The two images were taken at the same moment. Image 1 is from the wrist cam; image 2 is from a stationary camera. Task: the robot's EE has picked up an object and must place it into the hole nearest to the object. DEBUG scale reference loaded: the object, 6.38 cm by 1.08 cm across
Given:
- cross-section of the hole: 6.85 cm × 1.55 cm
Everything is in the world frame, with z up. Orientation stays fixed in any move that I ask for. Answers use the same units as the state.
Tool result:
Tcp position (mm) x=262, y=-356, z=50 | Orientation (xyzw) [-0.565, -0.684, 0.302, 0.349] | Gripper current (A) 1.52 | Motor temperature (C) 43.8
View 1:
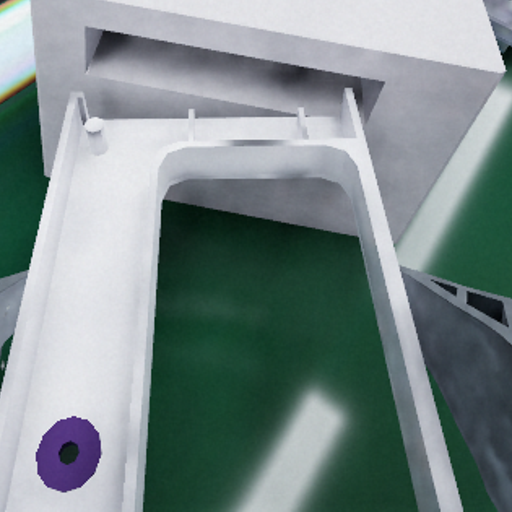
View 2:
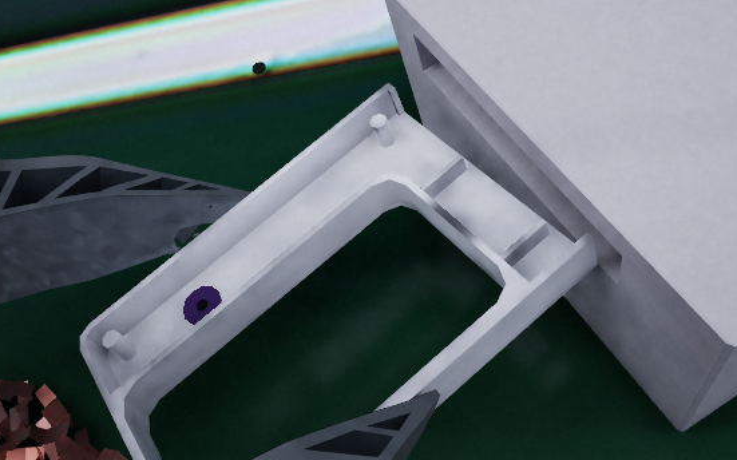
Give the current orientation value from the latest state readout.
[-0.565, -0.684, 0.302, 0.349]
